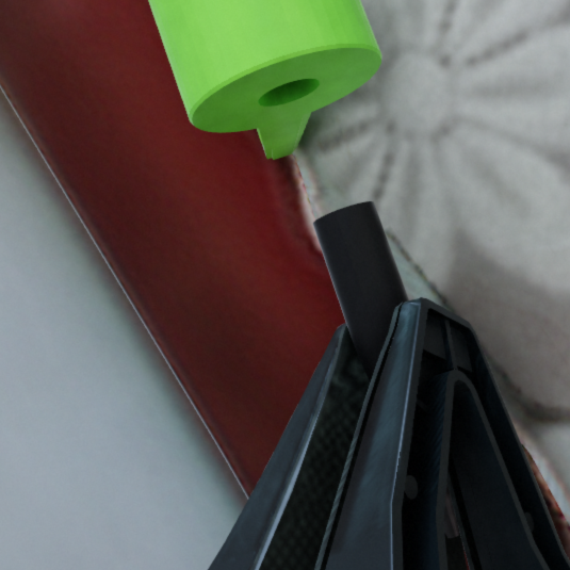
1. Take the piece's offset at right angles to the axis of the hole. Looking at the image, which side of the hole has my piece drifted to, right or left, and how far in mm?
Right, 1.6 mm
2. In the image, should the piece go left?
Yes
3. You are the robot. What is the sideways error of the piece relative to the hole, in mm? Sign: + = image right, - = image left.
+1.6 mm
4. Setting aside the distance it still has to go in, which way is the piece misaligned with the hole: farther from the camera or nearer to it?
Nearer
